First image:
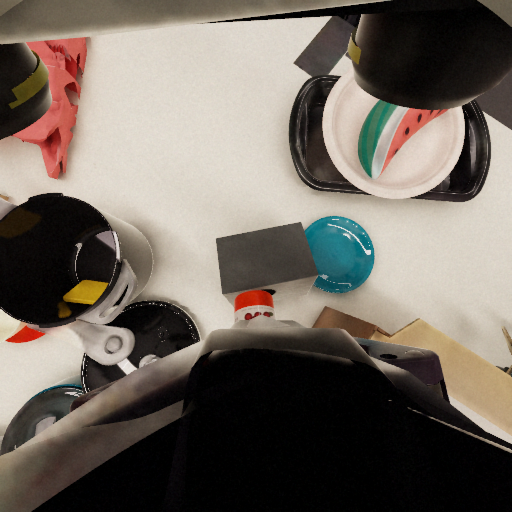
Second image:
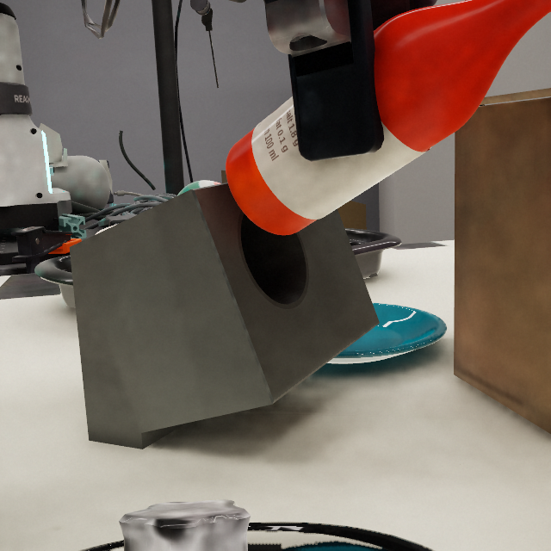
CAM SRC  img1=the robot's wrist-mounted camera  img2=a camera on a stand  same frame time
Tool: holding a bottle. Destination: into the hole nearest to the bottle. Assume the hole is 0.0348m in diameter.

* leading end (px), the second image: (261, 192)
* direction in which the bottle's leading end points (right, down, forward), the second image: [-0.69, 0.41, 0.60]
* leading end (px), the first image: (253, 297)
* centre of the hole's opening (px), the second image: (275, 252)

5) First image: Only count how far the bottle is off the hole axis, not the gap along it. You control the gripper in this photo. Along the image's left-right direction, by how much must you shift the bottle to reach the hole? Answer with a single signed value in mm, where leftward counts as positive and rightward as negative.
-4.7 mm
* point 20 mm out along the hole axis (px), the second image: (326, 233)
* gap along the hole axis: 5.7 mm
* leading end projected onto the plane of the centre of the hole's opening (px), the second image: (247, 198)

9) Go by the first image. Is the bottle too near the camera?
Yes
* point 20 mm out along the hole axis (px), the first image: (262, 316)
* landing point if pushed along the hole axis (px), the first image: (252, 290)
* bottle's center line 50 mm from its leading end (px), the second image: (385, 102)

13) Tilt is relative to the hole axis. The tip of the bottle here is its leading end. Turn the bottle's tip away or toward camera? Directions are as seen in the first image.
toward

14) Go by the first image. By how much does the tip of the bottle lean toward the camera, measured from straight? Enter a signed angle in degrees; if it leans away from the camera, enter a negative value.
-10°
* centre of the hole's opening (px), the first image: (258, 295)
